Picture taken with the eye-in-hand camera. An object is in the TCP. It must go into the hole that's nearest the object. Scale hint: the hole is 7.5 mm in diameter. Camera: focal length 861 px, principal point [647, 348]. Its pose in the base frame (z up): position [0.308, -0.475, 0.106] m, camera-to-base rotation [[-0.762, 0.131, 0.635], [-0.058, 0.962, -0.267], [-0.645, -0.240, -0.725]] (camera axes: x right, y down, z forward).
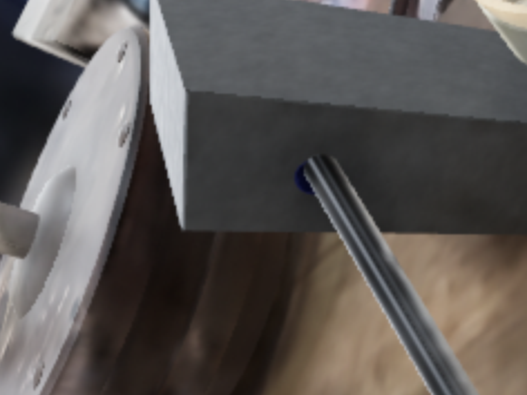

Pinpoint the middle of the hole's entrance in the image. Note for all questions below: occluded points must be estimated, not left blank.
[315, 177]

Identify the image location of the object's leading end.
[319, 164]

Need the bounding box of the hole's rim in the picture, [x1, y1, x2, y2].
[295, 161, 333, 193]

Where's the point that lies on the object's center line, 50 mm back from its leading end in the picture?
[425, 343]

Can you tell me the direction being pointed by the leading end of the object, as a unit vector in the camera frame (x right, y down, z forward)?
[-0.54, -0.71, 0.46]

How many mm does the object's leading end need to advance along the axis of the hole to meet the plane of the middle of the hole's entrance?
7.9 mm

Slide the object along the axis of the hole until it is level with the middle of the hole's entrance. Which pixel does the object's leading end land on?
[310, 145]

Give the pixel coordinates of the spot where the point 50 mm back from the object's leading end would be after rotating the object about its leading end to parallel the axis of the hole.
[390, 318]

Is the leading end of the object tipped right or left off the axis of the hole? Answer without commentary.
Left

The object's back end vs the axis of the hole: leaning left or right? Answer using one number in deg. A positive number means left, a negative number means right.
-4

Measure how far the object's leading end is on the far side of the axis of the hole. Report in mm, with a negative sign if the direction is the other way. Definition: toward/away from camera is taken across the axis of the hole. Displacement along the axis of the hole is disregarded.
-7.1

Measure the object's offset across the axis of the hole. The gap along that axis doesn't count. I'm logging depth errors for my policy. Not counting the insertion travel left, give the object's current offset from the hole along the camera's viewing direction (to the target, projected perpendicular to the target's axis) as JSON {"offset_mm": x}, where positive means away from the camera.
{"offset_mm": -7.1}

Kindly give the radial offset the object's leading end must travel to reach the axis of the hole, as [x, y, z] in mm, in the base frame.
[4.4, 4.0, -4.3]

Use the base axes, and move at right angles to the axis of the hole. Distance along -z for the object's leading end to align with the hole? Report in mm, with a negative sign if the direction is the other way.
4.3

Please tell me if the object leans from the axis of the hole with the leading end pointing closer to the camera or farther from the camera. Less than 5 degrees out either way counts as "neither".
Closer

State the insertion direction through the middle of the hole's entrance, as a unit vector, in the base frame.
[0.67, -0.74, 0.00]

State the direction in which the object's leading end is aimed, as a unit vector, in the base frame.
[0.61, -0.77, 0.18]
